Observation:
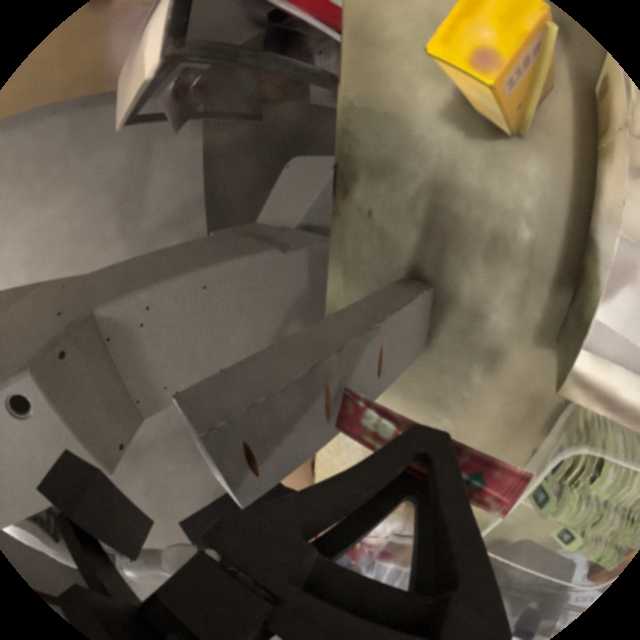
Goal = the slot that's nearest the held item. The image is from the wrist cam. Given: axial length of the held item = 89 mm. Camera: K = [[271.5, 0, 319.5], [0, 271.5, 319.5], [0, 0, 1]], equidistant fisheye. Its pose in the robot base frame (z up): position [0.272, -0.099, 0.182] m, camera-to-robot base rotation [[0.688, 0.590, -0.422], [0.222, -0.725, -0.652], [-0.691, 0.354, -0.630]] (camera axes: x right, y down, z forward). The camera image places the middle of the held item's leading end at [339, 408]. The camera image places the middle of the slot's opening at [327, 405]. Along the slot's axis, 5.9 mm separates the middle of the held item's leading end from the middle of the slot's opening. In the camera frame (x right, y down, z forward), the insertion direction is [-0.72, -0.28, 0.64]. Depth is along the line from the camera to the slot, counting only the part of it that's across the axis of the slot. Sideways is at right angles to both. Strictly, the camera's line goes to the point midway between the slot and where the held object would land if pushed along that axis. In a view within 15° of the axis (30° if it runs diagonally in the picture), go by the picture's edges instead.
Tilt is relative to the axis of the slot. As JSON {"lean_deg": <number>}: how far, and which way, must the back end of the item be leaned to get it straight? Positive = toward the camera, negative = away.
{"lean_deg": 2}

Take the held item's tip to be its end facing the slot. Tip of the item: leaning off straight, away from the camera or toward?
Toward

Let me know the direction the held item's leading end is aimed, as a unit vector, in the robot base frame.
[-0.94, -0.35, 0.02]

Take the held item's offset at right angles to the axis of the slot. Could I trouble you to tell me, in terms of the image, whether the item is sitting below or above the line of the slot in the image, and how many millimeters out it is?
Above, 2 mm

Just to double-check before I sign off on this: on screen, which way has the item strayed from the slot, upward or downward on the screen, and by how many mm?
Upward, 2 mm

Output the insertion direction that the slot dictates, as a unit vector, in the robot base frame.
[-0.93, -0.37, 0.00]

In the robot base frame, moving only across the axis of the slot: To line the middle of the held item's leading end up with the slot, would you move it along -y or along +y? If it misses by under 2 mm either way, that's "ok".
ok

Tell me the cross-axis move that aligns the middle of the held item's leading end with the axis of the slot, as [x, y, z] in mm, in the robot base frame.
[0.4, -0.9, 1.2]

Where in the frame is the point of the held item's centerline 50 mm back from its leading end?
[437, 461]

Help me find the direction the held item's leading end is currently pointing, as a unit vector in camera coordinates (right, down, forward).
[-0.74, -0.29, 0.61]

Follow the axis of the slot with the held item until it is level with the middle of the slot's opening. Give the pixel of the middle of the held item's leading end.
[329, 402]

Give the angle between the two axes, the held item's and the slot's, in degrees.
2 degrees
